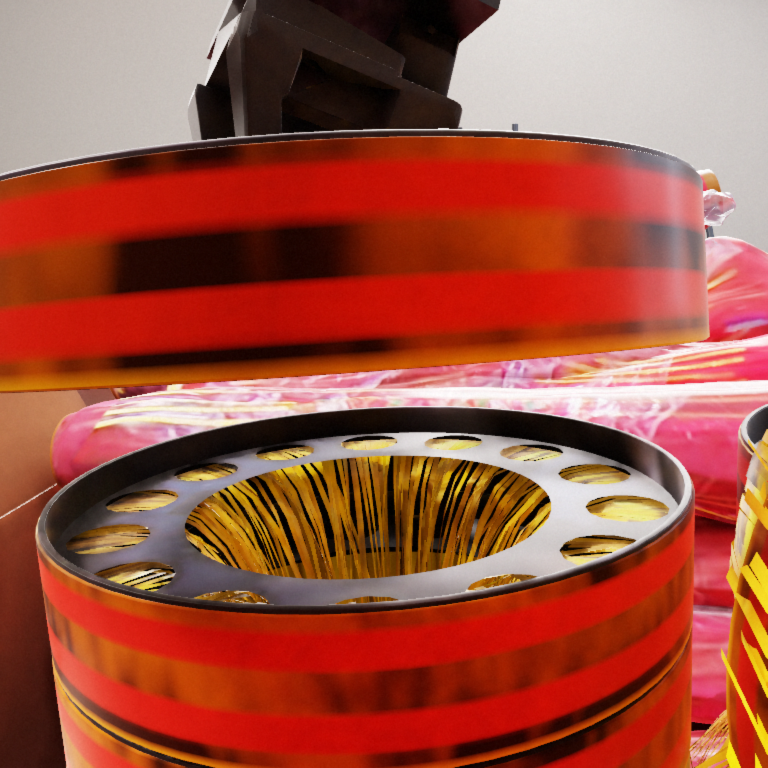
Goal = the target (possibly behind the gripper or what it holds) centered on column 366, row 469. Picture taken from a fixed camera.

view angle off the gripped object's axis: 89°
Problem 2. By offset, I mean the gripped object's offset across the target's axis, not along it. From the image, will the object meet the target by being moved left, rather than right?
No
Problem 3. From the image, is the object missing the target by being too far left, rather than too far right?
Yes
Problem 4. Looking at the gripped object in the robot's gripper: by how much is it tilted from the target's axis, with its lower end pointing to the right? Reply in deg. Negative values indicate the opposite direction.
0
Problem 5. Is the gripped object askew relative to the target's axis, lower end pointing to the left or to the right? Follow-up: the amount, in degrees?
0°
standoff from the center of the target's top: 33.3 mm
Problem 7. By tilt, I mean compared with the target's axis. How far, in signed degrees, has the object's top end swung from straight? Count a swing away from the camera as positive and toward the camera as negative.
+7°
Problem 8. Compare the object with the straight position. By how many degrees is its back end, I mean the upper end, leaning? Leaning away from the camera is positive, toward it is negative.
+7°
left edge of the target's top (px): (56, 490)
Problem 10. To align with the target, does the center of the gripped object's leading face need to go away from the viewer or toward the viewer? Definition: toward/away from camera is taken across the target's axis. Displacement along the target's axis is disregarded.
away
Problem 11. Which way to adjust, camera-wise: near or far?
Far.
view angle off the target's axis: 74°
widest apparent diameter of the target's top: 652 px
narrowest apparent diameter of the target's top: 199 px
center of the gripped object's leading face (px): (331, 361)
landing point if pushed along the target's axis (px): (341, 495)
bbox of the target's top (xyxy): [38, 405, 688, 608]
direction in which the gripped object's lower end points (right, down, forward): [0.07, 1.00, 0.06]
